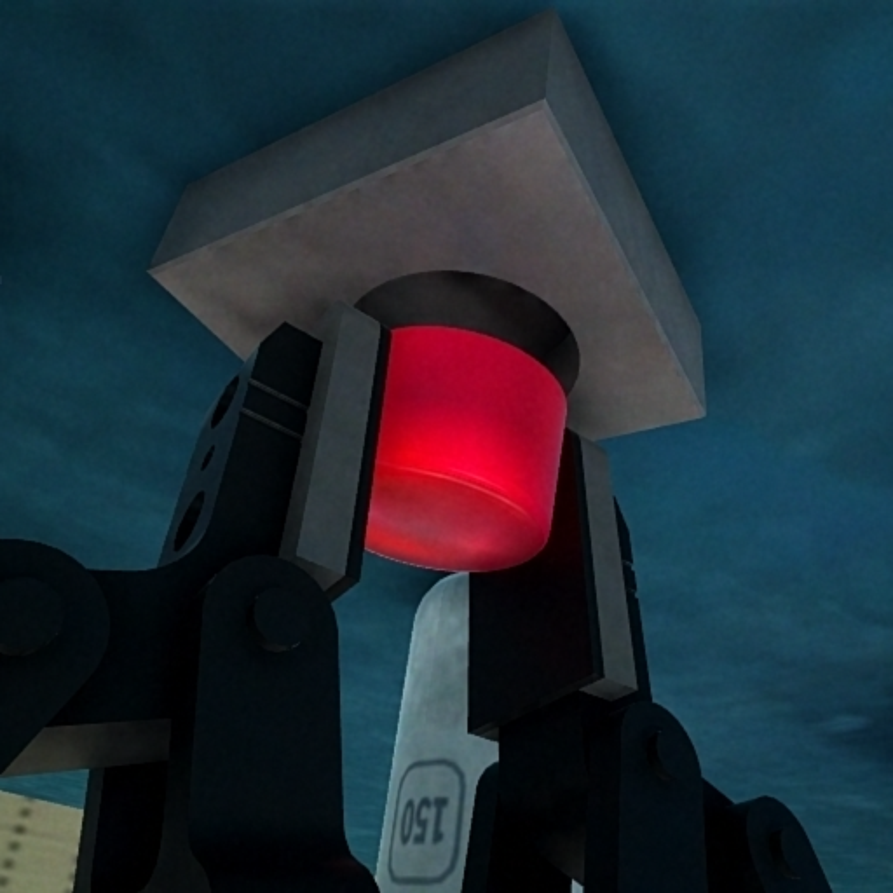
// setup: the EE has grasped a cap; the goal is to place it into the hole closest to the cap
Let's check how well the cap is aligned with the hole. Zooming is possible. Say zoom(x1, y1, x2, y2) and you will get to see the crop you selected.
zoom(230, 180, 740, 690)
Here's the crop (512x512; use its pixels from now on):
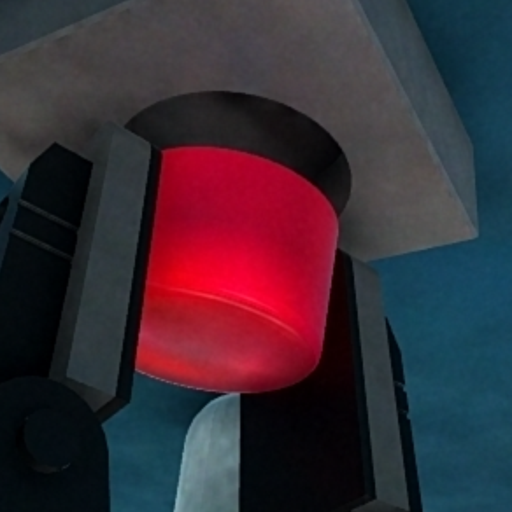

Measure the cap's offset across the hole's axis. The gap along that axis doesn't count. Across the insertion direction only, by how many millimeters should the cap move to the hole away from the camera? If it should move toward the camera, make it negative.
-2.4 mm

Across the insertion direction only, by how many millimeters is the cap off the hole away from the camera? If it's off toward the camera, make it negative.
+2.4 mm

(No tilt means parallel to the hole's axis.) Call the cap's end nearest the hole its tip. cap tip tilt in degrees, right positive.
3

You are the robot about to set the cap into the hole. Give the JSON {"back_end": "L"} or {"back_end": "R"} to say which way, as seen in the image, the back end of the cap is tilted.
{"back_end": "L"}

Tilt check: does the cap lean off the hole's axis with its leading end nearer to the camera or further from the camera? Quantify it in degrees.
Nearer, 6°

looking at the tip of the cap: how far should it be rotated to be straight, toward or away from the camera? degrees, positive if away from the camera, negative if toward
+6°
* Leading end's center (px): (224, 218)
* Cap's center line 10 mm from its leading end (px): (210, 284)
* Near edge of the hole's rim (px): (243, 92)
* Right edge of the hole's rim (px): (349, 198)
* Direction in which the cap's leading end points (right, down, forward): [0.18, -0.86, 0.48]
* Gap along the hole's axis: 4.5 mm
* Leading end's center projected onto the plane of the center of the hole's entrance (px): (228, 192)
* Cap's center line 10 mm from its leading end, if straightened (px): (215, 280)
